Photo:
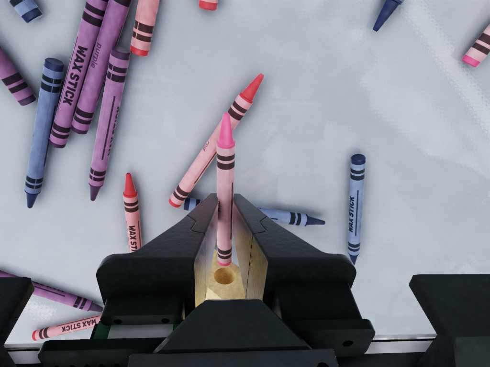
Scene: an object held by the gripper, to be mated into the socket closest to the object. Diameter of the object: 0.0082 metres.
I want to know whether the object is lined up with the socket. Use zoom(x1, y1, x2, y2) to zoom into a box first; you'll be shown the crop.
zoom(180, 190, 280, 290)
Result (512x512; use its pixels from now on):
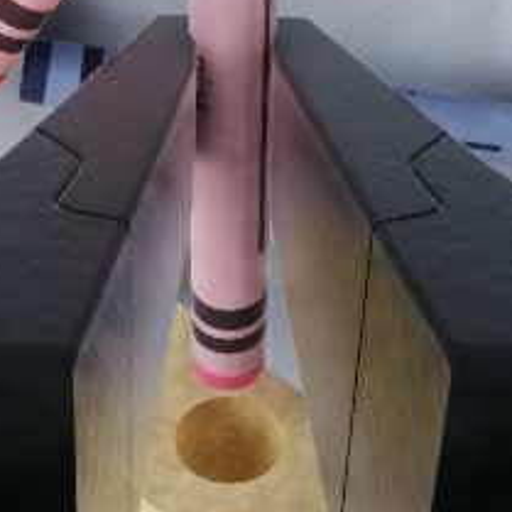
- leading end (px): [228, 365]
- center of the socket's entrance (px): [229, 438]
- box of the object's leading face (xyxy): [193, 337, 264, 393]
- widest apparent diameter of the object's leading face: 71 px
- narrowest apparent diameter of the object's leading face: 56 px
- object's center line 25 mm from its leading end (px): [230, 208]
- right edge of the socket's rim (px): [285, 439]
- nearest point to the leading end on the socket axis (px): [230, 396]
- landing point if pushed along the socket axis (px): [227, 407]

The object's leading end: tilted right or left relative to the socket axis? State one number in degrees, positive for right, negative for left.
0

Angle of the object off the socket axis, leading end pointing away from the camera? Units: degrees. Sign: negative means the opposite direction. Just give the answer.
3

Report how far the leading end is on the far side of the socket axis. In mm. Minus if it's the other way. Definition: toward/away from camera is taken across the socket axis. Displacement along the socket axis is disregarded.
4.6

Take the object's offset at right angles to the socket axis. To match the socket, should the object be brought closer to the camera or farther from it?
Closer
